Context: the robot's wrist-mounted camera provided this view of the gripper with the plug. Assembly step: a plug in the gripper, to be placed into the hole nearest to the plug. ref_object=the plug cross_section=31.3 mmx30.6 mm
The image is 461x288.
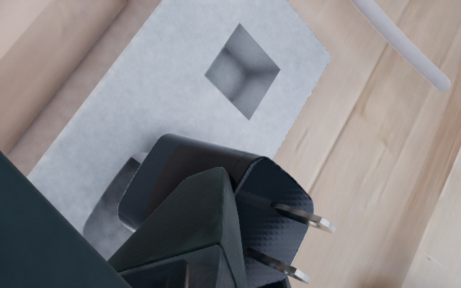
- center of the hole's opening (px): (148, 220)
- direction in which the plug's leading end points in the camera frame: [-0.67, -0.17, 0.72]
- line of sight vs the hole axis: 29°
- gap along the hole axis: 5.8 mm
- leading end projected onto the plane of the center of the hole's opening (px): (162, 192)
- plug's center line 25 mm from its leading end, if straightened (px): (221, 203)
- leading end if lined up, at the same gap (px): (158, 222)
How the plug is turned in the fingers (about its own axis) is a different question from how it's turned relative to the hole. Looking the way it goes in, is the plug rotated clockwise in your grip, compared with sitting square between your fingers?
No
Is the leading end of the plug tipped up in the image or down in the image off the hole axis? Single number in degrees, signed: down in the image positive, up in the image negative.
-7
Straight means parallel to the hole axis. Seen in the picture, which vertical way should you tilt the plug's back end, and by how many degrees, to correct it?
Up, 7°
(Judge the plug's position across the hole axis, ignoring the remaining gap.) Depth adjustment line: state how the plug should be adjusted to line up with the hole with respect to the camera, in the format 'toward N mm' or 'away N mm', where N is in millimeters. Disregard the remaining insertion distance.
toward 2.4 mm
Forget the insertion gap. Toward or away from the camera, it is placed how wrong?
Too far away from the camera
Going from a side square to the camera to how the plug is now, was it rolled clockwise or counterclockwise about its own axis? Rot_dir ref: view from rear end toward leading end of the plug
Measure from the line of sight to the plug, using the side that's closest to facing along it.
clockwise
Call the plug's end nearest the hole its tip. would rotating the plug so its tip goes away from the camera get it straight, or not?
yes
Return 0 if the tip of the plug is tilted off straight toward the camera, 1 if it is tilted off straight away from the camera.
0
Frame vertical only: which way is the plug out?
Toward the top
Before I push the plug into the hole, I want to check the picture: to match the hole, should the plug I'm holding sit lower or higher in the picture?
lower
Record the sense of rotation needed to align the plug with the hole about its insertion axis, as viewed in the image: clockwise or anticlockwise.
clockwise
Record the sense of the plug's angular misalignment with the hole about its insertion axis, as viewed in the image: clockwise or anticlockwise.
anticlockwise
